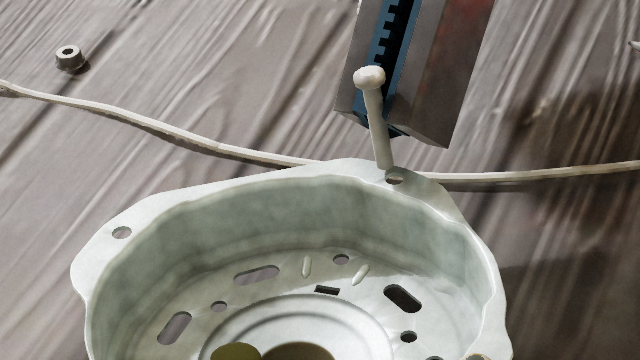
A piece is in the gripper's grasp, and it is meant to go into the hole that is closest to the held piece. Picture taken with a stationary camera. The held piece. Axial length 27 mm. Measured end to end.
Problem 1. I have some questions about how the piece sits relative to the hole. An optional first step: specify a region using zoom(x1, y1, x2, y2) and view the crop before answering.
zoom(340, 40, 500, 200)
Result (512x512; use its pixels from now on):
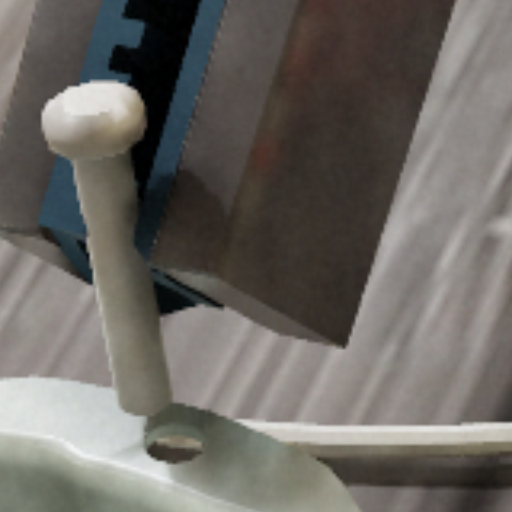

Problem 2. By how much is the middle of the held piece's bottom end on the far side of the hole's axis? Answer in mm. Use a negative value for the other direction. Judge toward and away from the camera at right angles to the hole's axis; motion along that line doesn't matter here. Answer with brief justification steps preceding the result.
Lower end at (146, 404), hole at (175, 443)
Gap along the axis ≈ 1.7 mm
Pushed straight in, it lands at (147, 422)
Its miss has a component of 23.0 px farther from the camera
Scale that way ≈ 8.45 px/mm
Offset = 23.0 / 8.45 = 2.7 mm
Answer: 2.7

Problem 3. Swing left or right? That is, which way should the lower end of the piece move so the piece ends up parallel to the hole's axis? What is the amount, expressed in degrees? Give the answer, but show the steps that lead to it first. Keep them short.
Lower end at (146, 404)
20 mm back along its center line: (106, 185)
If it were straight, that would be at (131, 185)
The difference has a component of 25.5 px left
At about 14.02 px/mm, that's 25.5 / 14.02 = 1.8 mm
Its tail end leans asin(1.8 / 20) = 5° that way, so its lower end points right
Answer: 5° left
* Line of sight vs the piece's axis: 53°
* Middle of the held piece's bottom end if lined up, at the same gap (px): (174, 425)
